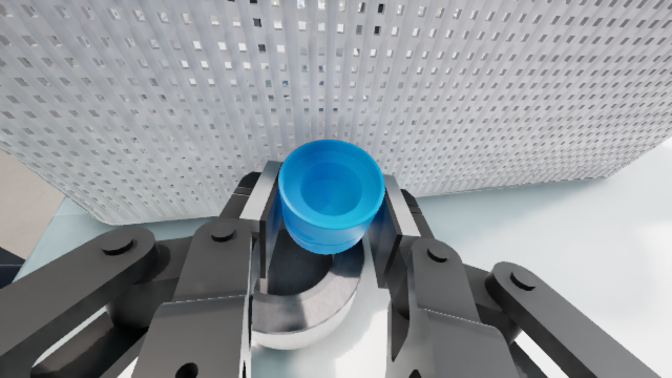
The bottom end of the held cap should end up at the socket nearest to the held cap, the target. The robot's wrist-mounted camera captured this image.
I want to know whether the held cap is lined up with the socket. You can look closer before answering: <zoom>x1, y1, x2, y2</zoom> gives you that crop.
<zoom>130, 68, 440, 378</zoom>
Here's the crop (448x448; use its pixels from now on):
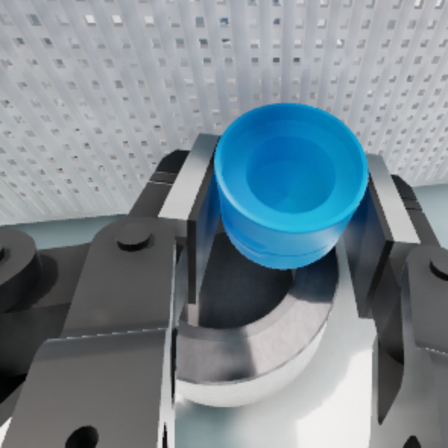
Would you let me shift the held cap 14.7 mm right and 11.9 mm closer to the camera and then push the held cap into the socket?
Not yet. That move goes the wrong way. Tilt the held cap's upper end 2° left and 7° farther from the camera, pivoting on its leading end. Shift the held cap 14.7 mm left and 11.9 mm closer to the camera. Then slide it straight in.
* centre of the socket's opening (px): (229,259)
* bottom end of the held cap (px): (284,211)
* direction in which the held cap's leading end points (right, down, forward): [-0.12, 0.54, 0.84]
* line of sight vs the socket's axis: 27°
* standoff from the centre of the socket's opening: 3.2 mm
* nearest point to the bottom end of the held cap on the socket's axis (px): (228,253)
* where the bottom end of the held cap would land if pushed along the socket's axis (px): (283,218)
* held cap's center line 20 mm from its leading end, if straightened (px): (287,162)
